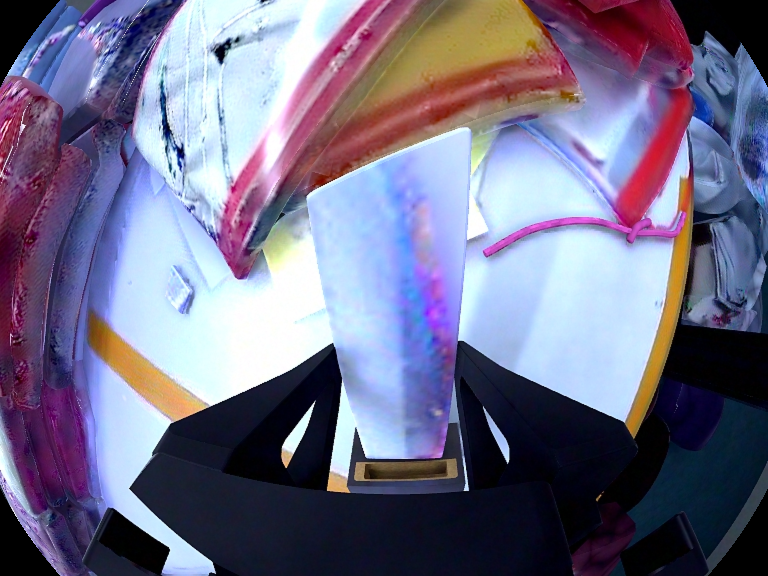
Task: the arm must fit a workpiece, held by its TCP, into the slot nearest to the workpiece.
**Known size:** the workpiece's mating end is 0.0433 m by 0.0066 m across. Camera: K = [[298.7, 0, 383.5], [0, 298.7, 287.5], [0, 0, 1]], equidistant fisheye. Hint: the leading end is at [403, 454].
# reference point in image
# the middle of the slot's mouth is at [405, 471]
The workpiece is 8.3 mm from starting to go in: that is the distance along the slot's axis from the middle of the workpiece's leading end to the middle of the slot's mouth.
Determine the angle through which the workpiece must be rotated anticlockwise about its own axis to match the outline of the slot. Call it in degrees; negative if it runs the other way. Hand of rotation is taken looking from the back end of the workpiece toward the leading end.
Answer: 0
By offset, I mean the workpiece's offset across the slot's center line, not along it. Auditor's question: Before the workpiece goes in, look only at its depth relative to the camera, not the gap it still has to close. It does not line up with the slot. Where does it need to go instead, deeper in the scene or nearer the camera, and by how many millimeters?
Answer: Nearer the camera, 6.8 mm
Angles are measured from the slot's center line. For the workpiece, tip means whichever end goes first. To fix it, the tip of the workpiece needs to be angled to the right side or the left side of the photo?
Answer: It needs to be angled to the right side.
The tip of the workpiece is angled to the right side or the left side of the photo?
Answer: It is angled to the left side.
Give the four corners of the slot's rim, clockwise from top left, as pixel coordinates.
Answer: [365, 464], [446, 461], [447, 476], [363, 479]
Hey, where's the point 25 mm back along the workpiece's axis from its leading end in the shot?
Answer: [404, 430]
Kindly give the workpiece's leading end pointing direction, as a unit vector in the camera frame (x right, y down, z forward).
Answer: [0.05, 0.88, 0.48]
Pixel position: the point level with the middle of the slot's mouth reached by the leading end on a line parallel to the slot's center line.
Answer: [404, 461]
